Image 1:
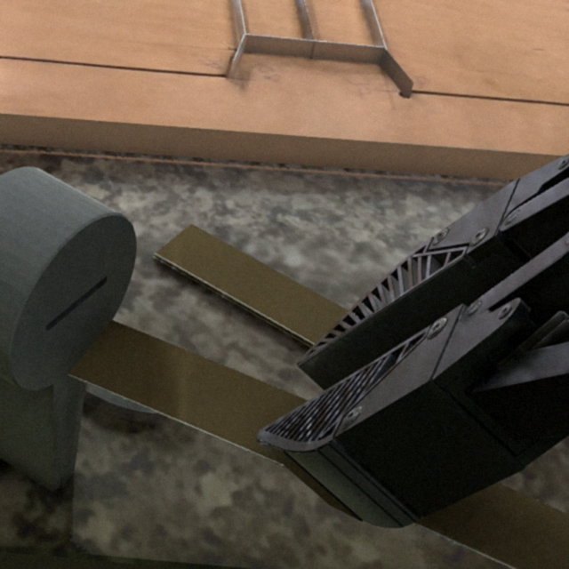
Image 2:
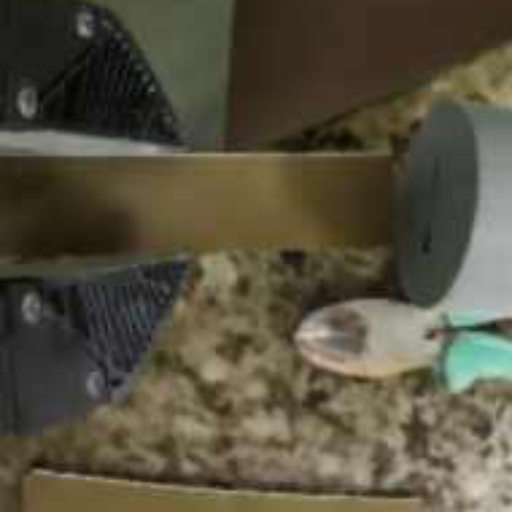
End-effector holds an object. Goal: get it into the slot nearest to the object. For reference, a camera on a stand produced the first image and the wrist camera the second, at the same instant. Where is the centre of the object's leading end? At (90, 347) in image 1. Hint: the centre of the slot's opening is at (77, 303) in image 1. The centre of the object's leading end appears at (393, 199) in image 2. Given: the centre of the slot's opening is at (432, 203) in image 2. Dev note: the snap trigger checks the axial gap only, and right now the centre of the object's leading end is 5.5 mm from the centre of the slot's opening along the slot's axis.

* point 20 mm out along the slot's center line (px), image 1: (138, 339)
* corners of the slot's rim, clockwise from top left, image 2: (436, 153), (440, 153), (427, 254), (423, 254)
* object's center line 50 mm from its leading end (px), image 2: (197, 203)
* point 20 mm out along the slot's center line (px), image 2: (354, 192)
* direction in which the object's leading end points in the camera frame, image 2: [0.93, 0.00, 0.37]
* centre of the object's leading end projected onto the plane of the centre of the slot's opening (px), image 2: (413, 201)
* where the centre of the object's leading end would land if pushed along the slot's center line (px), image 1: (74, 337)
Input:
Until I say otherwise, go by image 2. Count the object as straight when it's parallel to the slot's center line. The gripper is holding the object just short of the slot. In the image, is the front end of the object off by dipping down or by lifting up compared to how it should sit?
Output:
up
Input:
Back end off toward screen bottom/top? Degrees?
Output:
Toward screen bottom, 9.1°
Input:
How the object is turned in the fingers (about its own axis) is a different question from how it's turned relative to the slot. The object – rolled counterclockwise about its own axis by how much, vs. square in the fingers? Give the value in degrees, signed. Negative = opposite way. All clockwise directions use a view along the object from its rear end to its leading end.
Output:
-1.1
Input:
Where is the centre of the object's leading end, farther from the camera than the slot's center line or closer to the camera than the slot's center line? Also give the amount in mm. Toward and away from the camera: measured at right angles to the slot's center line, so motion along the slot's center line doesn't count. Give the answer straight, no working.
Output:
farther, 12.7 mm
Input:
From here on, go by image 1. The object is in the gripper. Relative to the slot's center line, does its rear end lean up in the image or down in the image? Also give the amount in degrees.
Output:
up, 7.0 degrees
